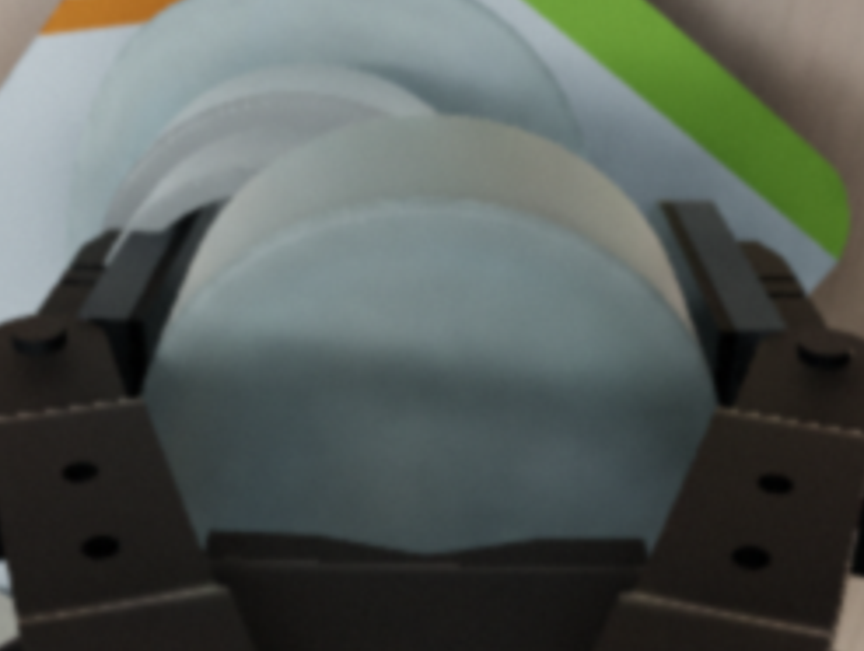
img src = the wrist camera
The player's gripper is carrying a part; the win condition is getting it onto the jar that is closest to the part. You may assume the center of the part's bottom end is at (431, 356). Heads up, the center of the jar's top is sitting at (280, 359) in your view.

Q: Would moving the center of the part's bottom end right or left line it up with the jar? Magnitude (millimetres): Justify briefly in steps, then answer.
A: Leading end at (431, 356), jar at (280, 359)
Gap along the axis ≈ 5.3 mm
Pushed straight on, it lands at (431, 337)
Its miss has a component of 146.3 px right
Scale that way ≈ 9.21 px/mm
Offset = 146.3 / 9.21 = 15.9 mm
Answer: 15.9 mm left
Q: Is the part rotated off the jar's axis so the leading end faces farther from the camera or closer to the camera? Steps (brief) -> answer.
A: If it were straight, the part would be seen about 23° from end-on
It's seen about 28° from end-on
Its back end leans 28 - 23 = 5° farther from the camera, so its leading end points closer to the camera
Answer: Closer
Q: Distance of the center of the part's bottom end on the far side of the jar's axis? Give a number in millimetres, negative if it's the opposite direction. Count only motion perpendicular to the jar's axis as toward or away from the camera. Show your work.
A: Leading end at (431, 356), jar at (280, 359)
Gap along the axis ≈ 5.3 mm
Pushed straight on, it lands at (431, 337)
Its miss has a component of 45.4 px closer to the camera
Scale that way ≈ 8.44 px/mm
Offset = 45.4 / 8.44 = 5.4 mm
Answer: -5.4
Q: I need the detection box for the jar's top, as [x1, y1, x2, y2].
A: [83, 166, 481, 531]
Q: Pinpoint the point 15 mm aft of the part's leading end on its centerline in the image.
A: (429, 431)
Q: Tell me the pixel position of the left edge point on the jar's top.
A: (83, 324)
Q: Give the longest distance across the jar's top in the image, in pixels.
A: 398
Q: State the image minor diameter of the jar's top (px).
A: 360
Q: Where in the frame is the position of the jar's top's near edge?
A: (307, 165)
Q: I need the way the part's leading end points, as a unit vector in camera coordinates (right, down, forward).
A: [-0.01, -0.32, 0.95]
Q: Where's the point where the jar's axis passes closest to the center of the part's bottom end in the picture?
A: (274, 378)
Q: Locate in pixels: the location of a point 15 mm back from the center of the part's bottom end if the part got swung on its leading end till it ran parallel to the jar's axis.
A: (429, 418)
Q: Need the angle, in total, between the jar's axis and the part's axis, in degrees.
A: 5
